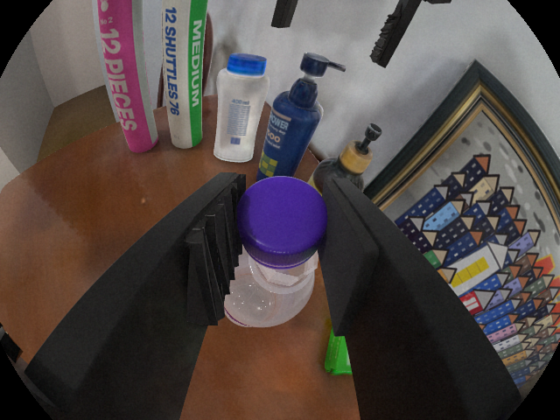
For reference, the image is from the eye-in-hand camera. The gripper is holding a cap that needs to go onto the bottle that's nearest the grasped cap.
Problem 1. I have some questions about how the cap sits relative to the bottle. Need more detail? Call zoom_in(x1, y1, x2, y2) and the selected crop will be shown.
zoom_in(200, 170, 340, 310)
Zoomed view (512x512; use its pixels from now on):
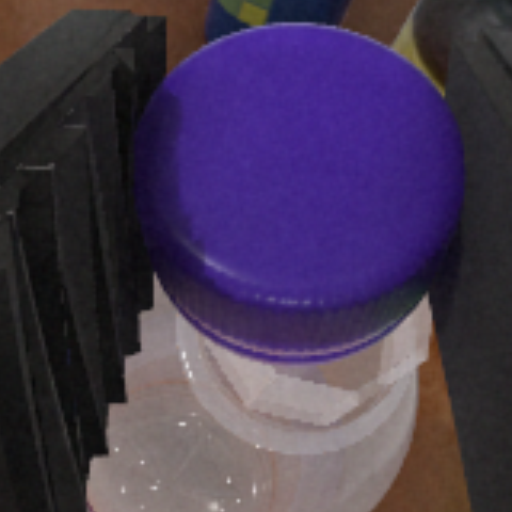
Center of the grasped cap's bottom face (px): (294, 230)
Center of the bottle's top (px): (332, 292)
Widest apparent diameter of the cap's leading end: 285 px
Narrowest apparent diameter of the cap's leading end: 254 px
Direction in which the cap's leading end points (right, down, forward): [-0.03, 0.54, 0.84]
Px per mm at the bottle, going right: 9.0
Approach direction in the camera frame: [-0.23, 0.50, 0.84]
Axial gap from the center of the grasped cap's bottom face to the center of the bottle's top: 4 mm
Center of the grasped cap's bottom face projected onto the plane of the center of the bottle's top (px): (286, 245)
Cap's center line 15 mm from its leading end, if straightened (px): (334, 160)
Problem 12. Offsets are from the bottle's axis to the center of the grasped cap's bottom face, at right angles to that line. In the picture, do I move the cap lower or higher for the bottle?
Move it lower in the picture.
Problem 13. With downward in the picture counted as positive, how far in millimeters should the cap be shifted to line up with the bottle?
+5 mm
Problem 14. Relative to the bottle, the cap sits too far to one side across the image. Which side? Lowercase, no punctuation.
left
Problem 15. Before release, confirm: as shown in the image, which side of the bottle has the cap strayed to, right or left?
Left
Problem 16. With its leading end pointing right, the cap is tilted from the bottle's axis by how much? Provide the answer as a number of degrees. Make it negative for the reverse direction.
11
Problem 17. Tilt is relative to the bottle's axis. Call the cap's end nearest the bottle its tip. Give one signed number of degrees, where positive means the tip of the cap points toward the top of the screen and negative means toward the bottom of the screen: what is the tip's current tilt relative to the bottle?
-2
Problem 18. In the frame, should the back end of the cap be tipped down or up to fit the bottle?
down
